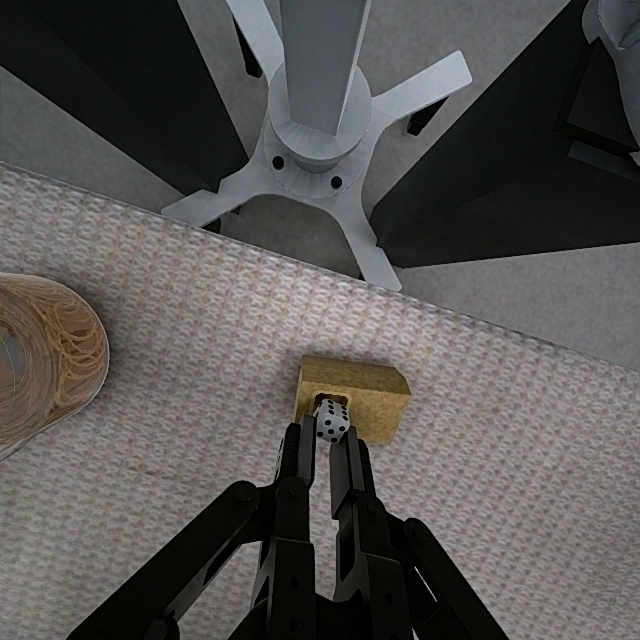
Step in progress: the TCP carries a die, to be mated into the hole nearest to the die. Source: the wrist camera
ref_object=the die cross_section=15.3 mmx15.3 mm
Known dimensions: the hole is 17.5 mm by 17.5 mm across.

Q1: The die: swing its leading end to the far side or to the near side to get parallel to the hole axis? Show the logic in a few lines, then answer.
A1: If it were straight, the die would be seen about 46° from end-on
It's seen about 38° from end-on
Its tail end leans 46 - 38 = 8° to the near side, so its leading end points to the far side
=> near side

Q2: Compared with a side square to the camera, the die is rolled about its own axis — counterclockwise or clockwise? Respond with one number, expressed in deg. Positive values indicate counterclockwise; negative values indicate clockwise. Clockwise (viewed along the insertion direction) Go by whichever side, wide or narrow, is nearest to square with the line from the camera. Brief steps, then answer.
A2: Across its leading end, its midline runs from (317, 405) to (341, 416)
Square to the camera, that would run from (315, 412) to (343, 410)
So it's rolled about 33° clockwise
=> -33

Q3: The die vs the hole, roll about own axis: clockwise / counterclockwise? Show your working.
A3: Across its leading end, its midline runs from (317, 405) to (341, 416)
Matched to the hole, that would run from (315, 409) to (343, 412)
So it's rolled about 19° clockwise
=> clockwise

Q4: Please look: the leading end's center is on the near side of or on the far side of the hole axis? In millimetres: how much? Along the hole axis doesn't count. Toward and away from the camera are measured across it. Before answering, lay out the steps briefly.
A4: Leading end at (329, 411), hole at (329, 406)
Gap along the axis ≈ 3.1 mm
Pushed straight in, it lands at (329, 406)
Its miss has a component of 0.2 px to the far side
Scale that way ≈ 1.36 px/mm
Offset = 0.2 / 1.36 = 0.1 mm
=> far side, 0.1 mm
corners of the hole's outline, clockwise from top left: (316, 392), (349, 396), (342, 419), (311, 416)
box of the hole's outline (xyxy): [311, 392, 349, 419]
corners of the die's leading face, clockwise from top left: (324, 395), (348, 406), (334, 426), (310, 415)
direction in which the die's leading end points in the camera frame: [-0.02, -0.38, 0.93]
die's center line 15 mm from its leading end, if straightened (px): (330, 434)
